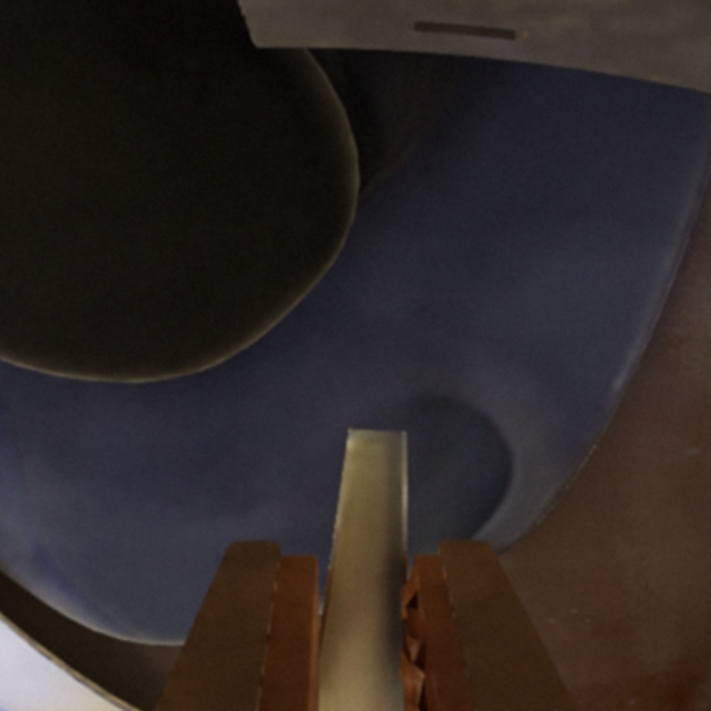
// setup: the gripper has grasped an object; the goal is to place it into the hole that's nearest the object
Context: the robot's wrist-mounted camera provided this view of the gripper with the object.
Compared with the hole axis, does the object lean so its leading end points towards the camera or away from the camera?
away
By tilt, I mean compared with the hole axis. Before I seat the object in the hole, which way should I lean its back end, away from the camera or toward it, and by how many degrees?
Away from the camera, by 9 degrees.
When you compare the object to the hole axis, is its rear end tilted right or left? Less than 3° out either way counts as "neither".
neither
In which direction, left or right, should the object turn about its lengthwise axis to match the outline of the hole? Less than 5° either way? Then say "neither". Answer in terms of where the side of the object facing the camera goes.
neither
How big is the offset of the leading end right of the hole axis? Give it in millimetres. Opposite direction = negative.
-6
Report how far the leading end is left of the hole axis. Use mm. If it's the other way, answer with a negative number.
6
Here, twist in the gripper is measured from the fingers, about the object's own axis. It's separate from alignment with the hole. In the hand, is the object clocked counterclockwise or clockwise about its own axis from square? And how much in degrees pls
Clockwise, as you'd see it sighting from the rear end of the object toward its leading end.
0°
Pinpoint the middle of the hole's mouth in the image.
[469, 30]
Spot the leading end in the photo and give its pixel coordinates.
[377, 429]
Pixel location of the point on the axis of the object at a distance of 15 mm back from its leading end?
[365, 608]
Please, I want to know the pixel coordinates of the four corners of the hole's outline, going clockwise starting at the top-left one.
[412, 20], [531, 32], [520, 41], [407, 30]
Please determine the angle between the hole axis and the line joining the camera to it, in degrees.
76
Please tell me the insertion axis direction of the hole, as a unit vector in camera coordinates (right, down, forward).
[0.02, -0.92, -0.39]
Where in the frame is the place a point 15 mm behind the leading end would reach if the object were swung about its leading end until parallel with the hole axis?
[369, 597]
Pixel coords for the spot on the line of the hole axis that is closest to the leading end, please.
[450, 436]
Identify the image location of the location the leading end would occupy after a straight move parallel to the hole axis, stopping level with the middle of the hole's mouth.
[391, 28]
